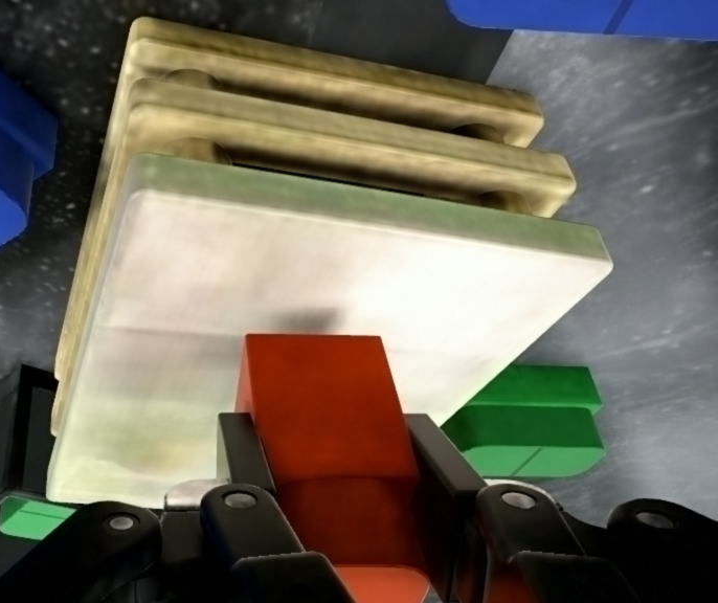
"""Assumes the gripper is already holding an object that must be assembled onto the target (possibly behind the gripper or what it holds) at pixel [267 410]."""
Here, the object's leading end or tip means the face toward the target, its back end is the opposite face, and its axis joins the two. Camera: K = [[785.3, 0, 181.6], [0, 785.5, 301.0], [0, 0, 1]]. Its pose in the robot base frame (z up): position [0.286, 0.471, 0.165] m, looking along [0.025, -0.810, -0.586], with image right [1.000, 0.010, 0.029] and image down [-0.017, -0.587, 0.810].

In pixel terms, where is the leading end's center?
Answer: (278, 493)

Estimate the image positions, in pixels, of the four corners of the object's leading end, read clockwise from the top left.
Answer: (245, 332), (381, 334), (300, 600), (207, 600)

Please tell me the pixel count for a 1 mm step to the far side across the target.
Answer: 1.6

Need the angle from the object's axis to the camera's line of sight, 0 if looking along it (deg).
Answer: 57°

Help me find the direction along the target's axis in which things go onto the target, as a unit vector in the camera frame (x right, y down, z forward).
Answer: [-0.03, -0.81, 0.59]

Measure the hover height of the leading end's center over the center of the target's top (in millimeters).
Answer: 21.7 mm

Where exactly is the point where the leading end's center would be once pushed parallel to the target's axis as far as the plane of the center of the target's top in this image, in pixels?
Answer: (270, 422)

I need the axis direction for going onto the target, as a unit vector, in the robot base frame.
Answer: [0.00, 0.00, -1.00]

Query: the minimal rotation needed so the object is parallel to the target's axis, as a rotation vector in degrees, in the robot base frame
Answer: [11, 1, 0]

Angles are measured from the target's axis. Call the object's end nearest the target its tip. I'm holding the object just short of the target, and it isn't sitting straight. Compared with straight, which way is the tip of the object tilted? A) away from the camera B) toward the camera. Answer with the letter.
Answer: A

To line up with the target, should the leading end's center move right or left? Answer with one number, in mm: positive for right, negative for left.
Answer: -0.5

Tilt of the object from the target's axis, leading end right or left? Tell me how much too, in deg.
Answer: Left, 1°

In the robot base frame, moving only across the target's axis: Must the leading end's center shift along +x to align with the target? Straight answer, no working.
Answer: No

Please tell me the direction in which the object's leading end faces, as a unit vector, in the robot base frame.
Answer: [0.01, -0.19, -0.98]

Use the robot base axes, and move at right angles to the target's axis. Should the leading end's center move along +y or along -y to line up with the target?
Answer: +y

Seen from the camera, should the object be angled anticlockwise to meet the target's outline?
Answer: No

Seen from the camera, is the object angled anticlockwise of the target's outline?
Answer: Yes

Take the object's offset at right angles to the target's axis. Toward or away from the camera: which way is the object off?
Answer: Away from the camera

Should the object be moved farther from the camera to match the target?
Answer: No
